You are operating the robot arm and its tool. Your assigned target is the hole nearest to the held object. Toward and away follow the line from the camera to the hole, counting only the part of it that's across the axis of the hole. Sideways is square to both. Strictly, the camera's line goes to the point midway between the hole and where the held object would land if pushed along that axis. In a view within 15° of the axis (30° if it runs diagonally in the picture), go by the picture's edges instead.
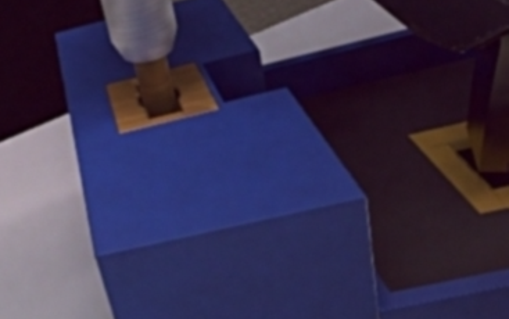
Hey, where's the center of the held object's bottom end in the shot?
[486, 149]
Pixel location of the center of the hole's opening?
[489, 160]
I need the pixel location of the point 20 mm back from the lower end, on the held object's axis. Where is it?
[494, 67]
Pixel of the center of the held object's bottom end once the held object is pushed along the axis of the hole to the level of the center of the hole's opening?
[486, 170]
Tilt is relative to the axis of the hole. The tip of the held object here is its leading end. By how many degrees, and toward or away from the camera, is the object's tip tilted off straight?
8 degrees, away from the camera.
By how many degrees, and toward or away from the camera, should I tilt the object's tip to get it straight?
8 degrees, toward the camera.
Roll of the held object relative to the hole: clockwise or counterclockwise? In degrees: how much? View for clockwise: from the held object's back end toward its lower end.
Clockwise, 19°
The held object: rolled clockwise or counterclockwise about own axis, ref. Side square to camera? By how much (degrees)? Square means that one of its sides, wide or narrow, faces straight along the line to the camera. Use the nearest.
Counterclockwise, 14°
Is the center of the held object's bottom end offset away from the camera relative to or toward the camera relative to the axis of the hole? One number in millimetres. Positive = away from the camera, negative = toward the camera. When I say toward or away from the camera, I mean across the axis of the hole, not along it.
-3
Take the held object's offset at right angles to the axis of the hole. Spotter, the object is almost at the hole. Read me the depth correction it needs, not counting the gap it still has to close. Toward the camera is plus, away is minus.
-3 mm
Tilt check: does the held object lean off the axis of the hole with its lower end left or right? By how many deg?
Left, 4°
